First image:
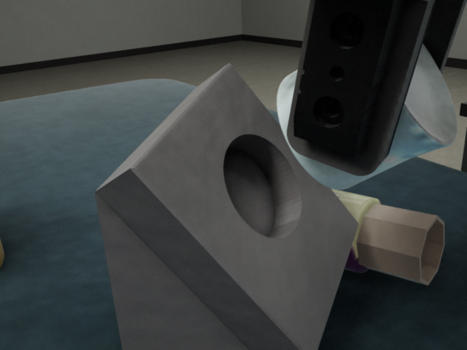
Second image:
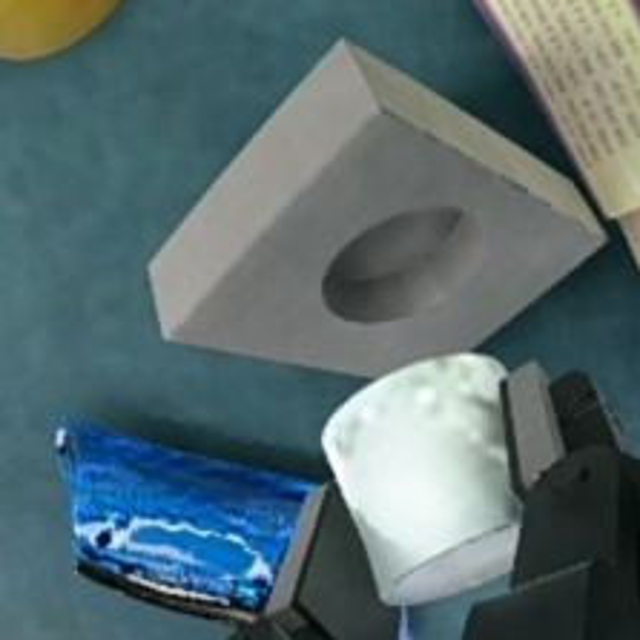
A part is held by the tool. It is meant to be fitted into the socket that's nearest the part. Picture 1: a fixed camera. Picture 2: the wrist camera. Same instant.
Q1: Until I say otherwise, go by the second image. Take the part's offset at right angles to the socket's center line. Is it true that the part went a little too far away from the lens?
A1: No
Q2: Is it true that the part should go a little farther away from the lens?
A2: Yes
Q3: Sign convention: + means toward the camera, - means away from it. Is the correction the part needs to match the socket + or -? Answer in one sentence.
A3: The correction is -.
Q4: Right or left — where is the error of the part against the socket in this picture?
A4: Left
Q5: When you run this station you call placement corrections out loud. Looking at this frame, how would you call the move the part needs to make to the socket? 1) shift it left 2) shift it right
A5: 2
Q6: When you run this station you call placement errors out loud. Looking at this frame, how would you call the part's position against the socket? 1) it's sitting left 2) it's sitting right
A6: 1
